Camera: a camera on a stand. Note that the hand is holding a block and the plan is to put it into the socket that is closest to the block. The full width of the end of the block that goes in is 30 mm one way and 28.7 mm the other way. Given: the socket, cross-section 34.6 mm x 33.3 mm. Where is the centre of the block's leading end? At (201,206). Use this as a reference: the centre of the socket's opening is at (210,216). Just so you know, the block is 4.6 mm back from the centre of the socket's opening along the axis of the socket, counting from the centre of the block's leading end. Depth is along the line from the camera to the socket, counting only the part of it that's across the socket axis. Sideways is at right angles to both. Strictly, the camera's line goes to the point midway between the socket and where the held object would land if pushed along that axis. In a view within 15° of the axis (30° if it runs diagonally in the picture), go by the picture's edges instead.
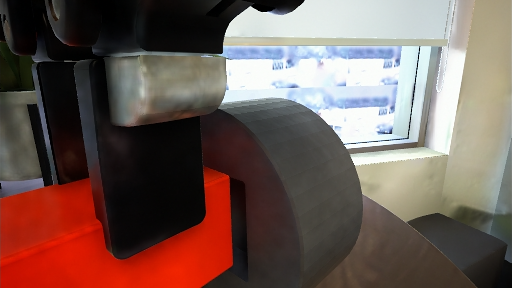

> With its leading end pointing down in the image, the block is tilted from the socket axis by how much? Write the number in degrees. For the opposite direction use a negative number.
-0.4

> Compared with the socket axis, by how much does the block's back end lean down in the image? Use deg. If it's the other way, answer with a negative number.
0.4

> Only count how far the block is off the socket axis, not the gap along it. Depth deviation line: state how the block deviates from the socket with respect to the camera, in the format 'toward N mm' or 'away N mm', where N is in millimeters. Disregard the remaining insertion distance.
toward 5 mm

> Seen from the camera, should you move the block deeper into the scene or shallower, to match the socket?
Deeper

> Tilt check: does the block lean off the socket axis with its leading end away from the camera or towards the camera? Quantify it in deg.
0.9 degrees towards

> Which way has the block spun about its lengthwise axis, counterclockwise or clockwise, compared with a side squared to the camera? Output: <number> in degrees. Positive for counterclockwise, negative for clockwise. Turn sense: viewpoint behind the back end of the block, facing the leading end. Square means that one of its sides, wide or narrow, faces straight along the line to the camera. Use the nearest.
-31.1

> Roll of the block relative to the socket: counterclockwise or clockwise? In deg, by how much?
1.5 degrees clockwise
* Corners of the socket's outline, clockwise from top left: (178,159), (245,182), (248,283), (185,241)
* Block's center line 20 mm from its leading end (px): (139,231)
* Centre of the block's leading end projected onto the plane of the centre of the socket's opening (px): (213,201)
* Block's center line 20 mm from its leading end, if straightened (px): (140,231)
